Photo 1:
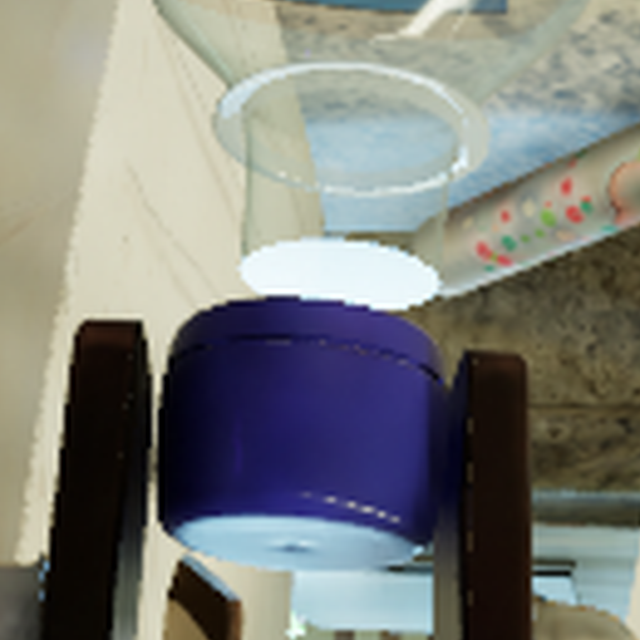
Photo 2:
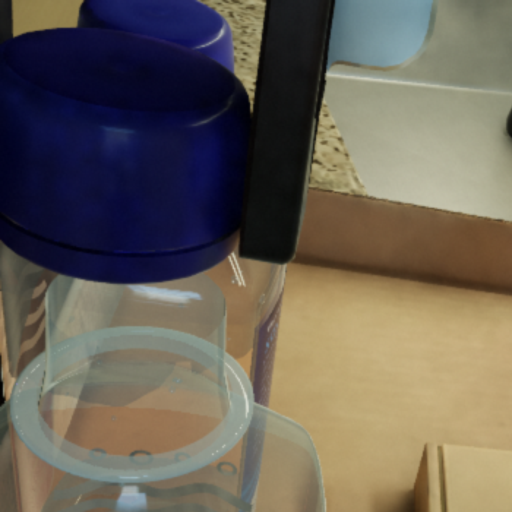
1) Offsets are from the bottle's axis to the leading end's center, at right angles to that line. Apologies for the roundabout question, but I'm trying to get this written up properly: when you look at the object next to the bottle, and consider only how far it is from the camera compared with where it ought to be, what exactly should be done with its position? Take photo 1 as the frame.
Move it farther from the camera
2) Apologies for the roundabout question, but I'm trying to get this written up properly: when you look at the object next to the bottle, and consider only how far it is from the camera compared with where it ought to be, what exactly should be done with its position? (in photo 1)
Move it farther from the camera
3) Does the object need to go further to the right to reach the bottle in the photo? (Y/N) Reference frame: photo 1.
Y
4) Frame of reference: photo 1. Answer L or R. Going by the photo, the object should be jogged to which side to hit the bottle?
R
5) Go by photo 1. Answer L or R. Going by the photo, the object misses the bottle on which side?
L
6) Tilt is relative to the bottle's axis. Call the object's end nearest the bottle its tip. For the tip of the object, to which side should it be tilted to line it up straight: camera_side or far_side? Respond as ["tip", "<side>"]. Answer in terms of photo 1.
["tip", "camera_side"]
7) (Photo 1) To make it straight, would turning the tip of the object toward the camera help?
Yes
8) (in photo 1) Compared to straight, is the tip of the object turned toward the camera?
No
